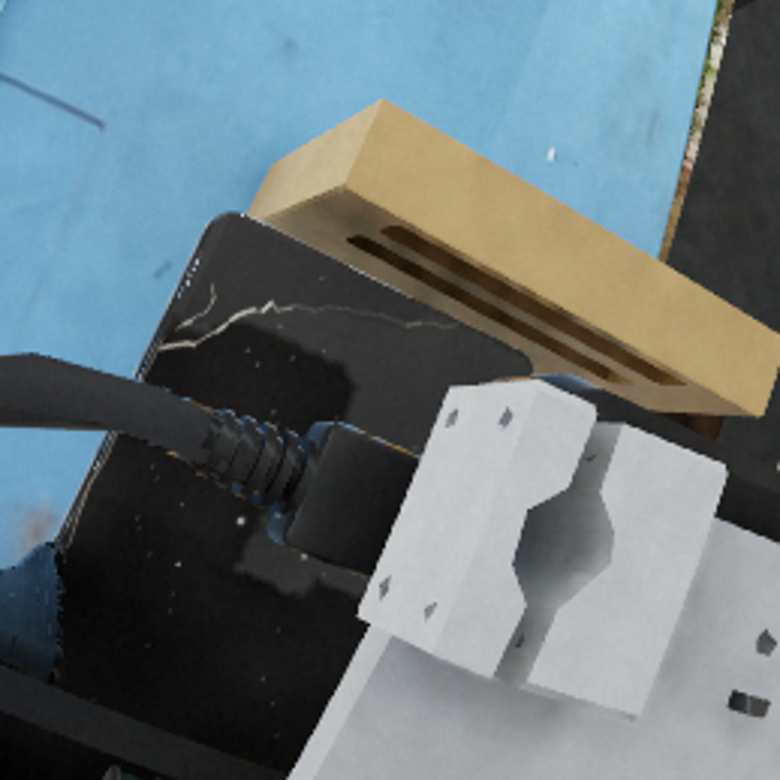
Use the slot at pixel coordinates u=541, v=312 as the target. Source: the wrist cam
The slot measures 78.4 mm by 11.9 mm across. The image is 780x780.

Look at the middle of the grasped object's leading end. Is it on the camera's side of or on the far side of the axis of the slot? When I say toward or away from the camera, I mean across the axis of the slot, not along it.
Camera's side
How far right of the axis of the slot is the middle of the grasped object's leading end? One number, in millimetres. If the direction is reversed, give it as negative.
-32.0
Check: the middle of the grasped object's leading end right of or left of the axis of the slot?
Left
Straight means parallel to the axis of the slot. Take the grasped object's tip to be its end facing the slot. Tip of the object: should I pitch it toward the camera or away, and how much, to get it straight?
Away, 4.4°
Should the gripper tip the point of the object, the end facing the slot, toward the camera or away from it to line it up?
Away from it
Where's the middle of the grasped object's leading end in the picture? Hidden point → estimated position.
(384, 284)
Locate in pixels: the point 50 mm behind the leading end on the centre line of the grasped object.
(278, 512)
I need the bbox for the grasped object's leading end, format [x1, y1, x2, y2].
[229, 205, 530, 354]
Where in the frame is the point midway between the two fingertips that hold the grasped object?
(213, 642)
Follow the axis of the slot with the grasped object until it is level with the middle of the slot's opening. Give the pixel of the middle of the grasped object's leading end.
(404, 239)
